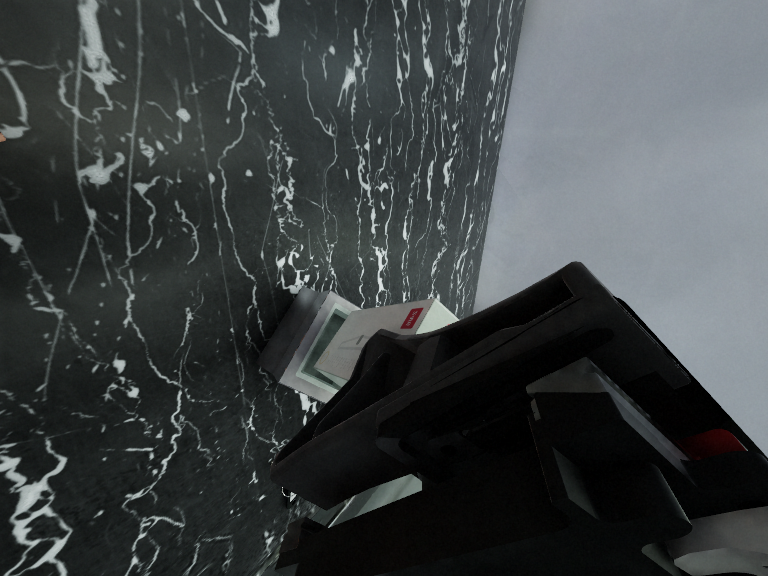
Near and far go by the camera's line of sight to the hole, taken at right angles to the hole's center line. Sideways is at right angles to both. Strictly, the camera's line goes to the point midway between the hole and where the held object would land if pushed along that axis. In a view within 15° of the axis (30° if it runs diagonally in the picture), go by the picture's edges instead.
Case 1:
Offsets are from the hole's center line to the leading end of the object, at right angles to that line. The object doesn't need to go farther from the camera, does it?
No, it doesn't.

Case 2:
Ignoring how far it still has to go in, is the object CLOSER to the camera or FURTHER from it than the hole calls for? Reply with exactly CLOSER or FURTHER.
FURTHER

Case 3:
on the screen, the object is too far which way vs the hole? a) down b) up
b

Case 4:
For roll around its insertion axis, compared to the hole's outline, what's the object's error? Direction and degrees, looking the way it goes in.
Clockwise 8°

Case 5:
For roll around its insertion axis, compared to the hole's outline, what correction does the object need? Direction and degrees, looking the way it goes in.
Counterclockwise 8°

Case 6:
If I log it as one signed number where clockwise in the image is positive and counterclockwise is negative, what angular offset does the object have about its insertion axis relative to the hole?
8°
